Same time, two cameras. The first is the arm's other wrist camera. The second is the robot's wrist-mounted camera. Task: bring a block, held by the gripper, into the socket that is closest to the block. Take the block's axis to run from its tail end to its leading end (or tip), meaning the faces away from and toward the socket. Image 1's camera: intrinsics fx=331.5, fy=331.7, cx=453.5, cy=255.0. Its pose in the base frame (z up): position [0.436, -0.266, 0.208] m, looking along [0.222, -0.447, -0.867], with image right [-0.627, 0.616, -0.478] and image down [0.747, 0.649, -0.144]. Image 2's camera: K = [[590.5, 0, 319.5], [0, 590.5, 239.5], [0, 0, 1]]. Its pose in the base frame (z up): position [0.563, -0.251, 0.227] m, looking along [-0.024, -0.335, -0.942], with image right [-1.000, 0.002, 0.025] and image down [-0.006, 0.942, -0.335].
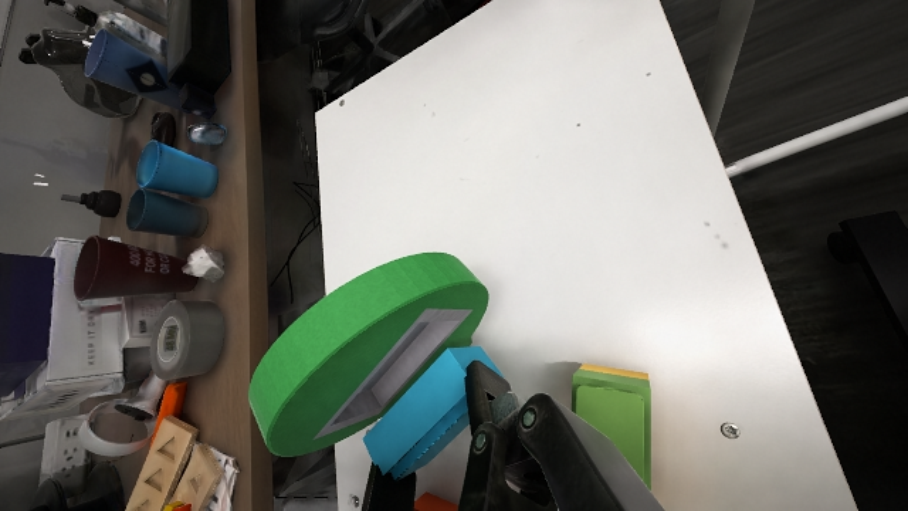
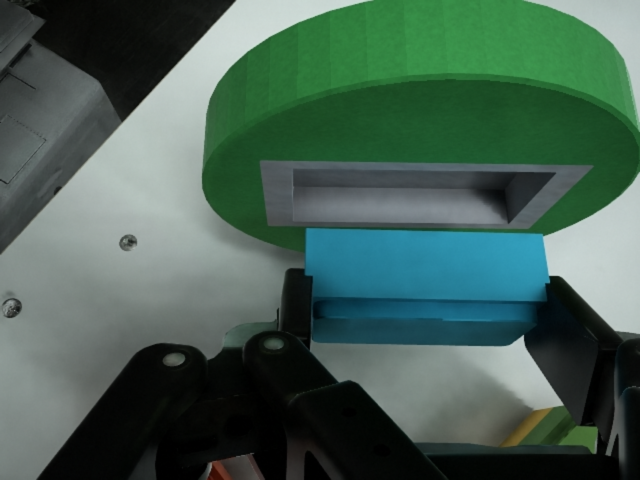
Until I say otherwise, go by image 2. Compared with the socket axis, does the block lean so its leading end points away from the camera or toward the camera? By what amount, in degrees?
Away, 4°

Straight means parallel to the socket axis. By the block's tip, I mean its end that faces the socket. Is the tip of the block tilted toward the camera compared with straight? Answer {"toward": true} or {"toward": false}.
{"toward": false}

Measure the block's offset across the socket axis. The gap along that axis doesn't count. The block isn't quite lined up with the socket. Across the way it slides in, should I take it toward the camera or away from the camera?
toward

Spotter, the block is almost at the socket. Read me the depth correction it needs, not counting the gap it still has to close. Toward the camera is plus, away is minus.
+6.6 mm

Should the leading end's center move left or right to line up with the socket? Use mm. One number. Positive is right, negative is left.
0.3

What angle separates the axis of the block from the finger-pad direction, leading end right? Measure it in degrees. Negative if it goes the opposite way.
0
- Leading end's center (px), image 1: [423, 390]
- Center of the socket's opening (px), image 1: [398, 370]
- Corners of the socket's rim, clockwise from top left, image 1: [419, 322], [459, 320], [382, 406], [329, 426]
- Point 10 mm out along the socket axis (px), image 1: [409, 387]
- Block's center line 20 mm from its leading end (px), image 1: [446, 427]
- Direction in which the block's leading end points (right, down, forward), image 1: [-0.57, -0.65, 0.51]
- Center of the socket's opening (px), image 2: [412, 199]
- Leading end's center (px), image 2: [414, 253]
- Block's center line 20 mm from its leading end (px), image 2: [418, 319]
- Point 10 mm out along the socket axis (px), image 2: [414, 231]
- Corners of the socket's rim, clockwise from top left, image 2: [291, 168], [557, 172], [508, 223], [292, 221]
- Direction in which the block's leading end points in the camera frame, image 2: [0.01, -0.91, 0.41]
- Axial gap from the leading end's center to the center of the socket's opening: 14.3 mm
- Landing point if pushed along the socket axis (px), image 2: [411, 208]
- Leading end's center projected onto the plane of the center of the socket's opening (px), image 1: [407, 367]

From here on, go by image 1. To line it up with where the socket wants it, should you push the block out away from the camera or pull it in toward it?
Pull in
